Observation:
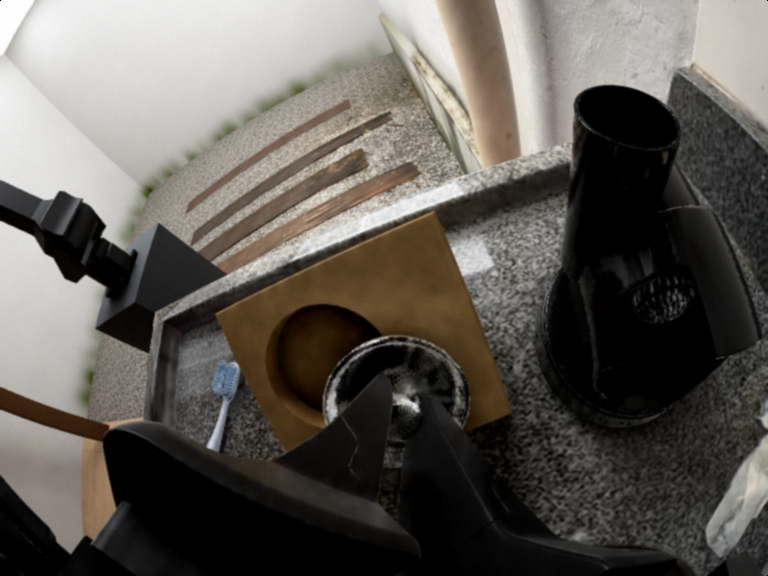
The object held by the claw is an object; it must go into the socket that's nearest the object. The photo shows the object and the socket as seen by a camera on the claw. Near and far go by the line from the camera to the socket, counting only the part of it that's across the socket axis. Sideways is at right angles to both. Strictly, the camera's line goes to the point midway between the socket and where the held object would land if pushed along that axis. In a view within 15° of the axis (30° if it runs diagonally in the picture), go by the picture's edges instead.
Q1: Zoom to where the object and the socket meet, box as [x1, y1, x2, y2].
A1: [180, 170, 570, 560]
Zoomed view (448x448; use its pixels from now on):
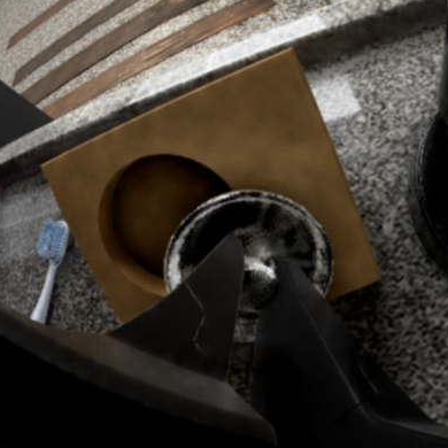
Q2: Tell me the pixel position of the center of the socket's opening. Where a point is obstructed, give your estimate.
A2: (168, 231)
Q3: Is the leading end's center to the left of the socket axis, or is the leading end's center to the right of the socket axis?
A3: right
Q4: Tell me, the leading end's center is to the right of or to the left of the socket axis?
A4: right
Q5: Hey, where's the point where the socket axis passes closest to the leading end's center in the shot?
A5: (163, 237)
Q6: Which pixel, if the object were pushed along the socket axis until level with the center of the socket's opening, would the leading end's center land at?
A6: (249, 254)
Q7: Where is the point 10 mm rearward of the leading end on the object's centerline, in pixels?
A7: (250, 278)
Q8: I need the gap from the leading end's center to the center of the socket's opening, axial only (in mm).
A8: 4.9
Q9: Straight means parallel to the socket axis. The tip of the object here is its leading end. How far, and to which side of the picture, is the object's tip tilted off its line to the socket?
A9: 8° to the left
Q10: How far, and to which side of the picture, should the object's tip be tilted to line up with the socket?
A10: 8° to the right
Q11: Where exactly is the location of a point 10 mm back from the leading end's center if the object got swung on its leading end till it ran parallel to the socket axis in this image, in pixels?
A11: (244, 279)
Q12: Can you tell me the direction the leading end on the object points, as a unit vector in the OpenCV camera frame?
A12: [-0.04, -0.10, 0.99]
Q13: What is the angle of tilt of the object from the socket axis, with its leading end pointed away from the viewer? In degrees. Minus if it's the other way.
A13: 5
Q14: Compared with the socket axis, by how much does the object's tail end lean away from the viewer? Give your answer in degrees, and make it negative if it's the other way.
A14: -5
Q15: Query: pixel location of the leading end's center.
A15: (247, 262)
